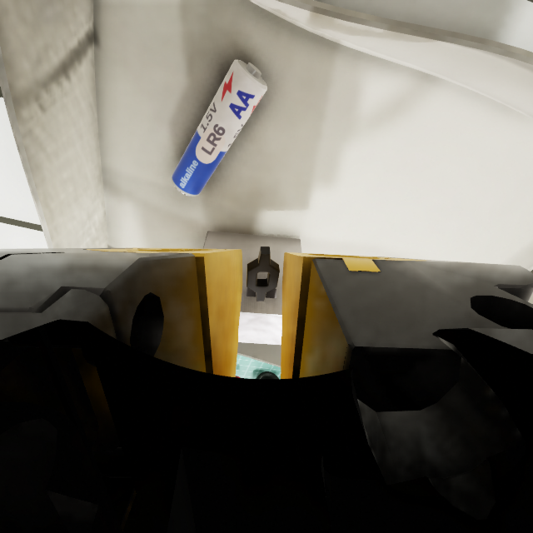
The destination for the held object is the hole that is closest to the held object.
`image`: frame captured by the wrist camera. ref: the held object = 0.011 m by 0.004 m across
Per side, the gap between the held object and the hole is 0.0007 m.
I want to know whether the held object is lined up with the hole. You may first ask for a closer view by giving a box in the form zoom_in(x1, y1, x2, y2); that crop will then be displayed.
zoom_in(190, 230, 320, 360)
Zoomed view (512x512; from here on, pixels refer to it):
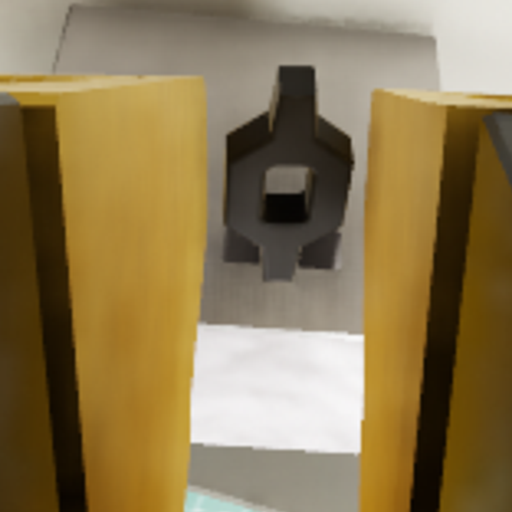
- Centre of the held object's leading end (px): (276, 267)
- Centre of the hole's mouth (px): (282, 246)
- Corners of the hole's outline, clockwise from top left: (224, 222), (341, 231), (341, 270), (221, 261)
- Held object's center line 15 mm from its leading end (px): (288, 157)
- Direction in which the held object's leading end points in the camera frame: [-0.09, 0.72, 0.69]
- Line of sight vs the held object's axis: 40°
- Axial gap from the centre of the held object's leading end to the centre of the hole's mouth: 5.1 mm
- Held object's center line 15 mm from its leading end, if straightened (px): (291, 157)
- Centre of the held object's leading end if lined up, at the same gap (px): (287, 213)
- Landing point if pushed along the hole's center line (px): (272, 299)

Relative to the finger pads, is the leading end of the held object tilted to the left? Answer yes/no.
Yes

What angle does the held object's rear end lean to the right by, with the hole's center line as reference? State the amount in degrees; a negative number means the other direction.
-1

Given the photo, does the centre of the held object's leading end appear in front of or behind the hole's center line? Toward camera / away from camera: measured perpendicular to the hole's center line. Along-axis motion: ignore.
In front

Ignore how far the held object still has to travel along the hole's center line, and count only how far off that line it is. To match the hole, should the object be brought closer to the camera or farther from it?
Farther

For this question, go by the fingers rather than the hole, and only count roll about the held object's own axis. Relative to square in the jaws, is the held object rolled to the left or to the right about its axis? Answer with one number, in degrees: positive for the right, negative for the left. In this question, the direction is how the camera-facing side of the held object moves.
5

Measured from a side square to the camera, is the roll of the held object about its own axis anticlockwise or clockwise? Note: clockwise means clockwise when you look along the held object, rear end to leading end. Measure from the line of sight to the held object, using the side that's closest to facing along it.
Anticlockwise
